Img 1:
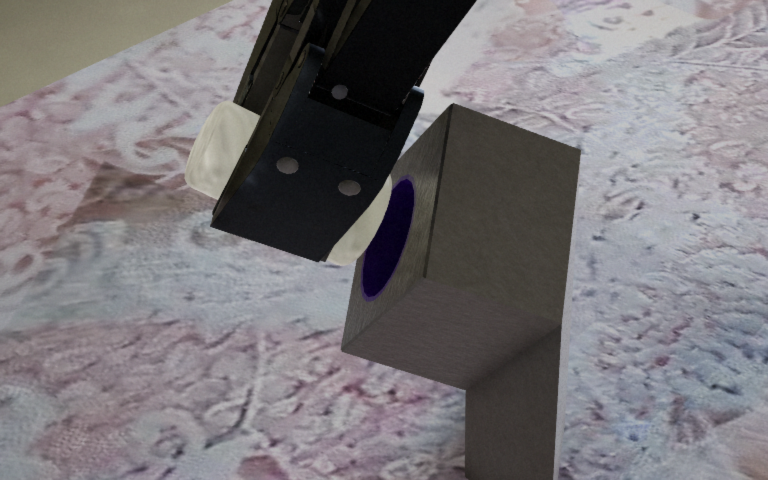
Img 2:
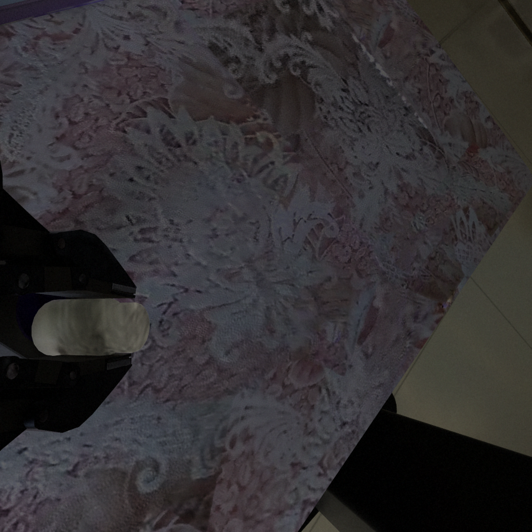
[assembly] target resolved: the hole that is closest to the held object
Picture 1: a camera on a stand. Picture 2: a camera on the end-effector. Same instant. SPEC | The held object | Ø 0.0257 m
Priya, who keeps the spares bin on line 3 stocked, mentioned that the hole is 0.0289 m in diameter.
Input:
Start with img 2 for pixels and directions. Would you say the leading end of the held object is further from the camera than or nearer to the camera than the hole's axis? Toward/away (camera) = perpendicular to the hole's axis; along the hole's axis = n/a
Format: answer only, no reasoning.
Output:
Further
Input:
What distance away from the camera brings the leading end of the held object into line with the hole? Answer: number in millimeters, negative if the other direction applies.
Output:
-1.9
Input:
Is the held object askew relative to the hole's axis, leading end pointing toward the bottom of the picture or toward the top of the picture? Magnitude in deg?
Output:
1.4 degrees up
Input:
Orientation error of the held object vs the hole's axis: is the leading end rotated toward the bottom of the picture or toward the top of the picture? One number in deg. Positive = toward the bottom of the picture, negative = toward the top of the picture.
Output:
-1.4
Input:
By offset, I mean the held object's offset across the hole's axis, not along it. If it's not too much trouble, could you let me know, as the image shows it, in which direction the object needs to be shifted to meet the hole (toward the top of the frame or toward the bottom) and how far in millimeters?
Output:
Toward the top of the frame, 8.8 mm
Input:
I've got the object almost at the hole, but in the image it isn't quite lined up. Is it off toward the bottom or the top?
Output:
bottom
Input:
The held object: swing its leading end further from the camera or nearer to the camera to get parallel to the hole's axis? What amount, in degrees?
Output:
6.7 degrees nearer
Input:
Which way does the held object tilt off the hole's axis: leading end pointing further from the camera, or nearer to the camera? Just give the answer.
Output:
Further
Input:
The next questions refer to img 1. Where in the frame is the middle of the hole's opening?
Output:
(387, 237)
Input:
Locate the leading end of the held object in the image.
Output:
(367, 219)
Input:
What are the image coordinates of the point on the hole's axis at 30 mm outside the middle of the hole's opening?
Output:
(269, 198)
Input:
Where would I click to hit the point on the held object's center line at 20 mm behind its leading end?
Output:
(294, 184)
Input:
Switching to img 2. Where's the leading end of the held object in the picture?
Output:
(53, 327)
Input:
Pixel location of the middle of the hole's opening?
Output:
(43, 308)
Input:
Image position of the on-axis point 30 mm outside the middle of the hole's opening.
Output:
(104, 306)
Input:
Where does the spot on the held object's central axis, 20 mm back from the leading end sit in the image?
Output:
(90, 327)
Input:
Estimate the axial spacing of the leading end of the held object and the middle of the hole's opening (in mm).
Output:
3.9
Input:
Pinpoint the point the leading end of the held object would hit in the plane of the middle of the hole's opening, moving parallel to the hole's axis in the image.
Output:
(45, 327)
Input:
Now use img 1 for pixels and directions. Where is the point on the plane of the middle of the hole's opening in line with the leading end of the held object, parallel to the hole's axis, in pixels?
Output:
(381, 224)
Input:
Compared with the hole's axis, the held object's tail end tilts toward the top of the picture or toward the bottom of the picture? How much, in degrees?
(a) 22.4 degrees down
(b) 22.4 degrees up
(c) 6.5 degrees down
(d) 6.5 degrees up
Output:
d
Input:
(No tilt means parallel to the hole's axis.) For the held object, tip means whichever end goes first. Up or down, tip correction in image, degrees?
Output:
Up 6.5°
